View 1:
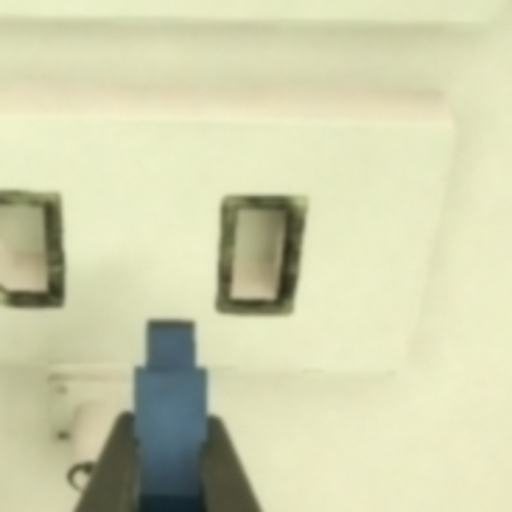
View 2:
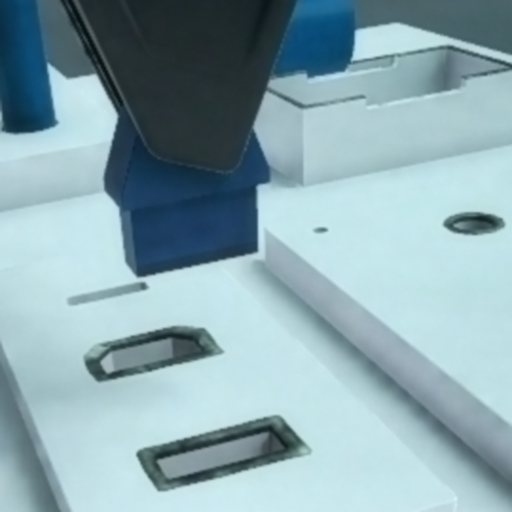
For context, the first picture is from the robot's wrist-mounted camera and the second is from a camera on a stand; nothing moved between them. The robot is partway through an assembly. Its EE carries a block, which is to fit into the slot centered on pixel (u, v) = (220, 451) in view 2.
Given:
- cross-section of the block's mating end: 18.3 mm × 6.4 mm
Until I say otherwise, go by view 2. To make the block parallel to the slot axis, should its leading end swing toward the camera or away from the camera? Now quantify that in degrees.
toward, 1°

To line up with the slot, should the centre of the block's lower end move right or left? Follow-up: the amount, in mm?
right, 2.2 mm

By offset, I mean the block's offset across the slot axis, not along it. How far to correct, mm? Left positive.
-2.2 mm

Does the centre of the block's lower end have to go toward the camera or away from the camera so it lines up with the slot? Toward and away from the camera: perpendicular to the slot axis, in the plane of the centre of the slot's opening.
toward

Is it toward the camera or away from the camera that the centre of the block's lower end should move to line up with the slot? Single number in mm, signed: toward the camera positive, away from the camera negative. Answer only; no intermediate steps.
12.8

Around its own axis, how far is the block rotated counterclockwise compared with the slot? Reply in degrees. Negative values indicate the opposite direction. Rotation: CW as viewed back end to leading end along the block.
0

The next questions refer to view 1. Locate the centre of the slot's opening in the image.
(258, 258)

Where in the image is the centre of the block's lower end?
(169, 367)

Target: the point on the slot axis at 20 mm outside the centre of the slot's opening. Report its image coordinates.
(261, 353)

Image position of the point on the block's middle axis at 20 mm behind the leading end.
(168, 482)

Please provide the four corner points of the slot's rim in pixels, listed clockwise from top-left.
(237, 207), (288, 209), (277, 305), (229, 303)

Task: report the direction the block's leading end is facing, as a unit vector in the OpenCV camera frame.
[0.05, -0.71, 0.70]

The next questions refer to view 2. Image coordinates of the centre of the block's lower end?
(191, 257)

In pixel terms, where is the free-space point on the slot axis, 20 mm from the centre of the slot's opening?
(212, 327)

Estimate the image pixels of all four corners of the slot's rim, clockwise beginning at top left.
(152, 454), (271, 424), (290, 448), (167, 480)

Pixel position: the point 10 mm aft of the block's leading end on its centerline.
(186, 186)

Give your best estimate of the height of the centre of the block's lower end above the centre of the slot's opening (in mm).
25.1 mm

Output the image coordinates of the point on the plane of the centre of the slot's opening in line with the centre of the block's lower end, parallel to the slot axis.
(203, 409)

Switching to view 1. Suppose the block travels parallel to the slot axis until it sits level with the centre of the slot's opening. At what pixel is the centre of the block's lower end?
(173, 246)

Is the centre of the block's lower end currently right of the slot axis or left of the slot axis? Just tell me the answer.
left
